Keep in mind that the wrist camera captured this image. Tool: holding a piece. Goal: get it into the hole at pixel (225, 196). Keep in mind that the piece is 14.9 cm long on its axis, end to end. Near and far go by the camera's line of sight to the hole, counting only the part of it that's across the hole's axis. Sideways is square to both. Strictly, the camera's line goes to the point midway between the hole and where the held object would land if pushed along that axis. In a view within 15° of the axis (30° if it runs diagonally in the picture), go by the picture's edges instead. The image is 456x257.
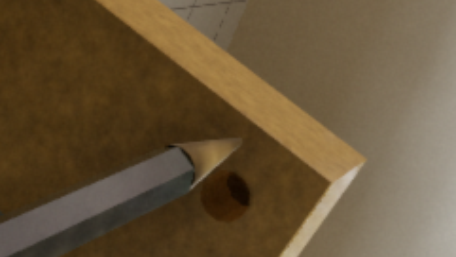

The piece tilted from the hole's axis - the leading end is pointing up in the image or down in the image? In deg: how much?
0 degrees
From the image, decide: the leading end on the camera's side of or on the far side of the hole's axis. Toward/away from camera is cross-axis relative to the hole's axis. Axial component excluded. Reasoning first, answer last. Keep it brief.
Leading end at (240, 140), hole at (225, 196)
Gap along the axis ≈ 7.4 mm
Pushed straight in, it lands at (256, 133)
Its miss has a component of 55.2 px towards the camera
Scale that way ≈ 6.2 px/mm
Offset = 55.2 / 6.2 = 8.9 mm
Answer: camera's side
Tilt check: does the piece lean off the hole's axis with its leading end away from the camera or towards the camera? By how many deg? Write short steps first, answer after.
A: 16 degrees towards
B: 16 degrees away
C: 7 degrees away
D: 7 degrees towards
Leading end at (240, 140)
30 mm back along its center line: (107, 202)
If it were straight, that would be at (157, 176)
The difference has a component of 60.4 px away from the camera
At about 7.5 px/mm, that's 60.4 / 7.5 = 8.1 mm
Its tail end leans asin(8.1 / 30) = 16° that way, so its leading end points towards the camera
Answer: A
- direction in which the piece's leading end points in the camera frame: [0.54, -0.14, 0.83]
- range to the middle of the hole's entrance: 17.7 cm
